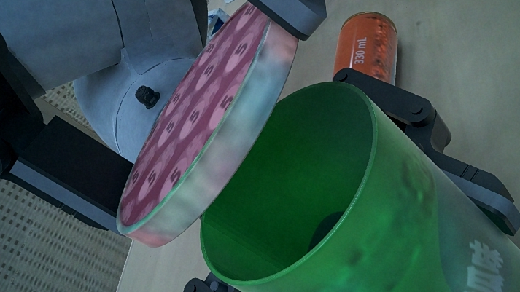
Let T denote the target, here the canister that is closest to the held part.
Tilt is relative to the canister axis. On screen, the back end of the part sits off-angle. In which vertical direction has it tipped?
Down
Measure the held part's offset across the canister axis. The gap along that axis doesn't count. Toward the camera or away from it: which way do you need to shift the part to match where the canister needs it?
Toward
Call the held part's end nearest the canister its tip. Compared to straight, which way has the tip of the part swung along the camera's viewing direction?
Toward the camera
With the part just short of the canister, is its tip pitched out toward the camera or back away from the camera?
Out toward the camera
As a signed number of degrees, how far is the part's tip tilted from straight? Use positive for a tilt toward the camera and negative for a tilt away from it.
+10°
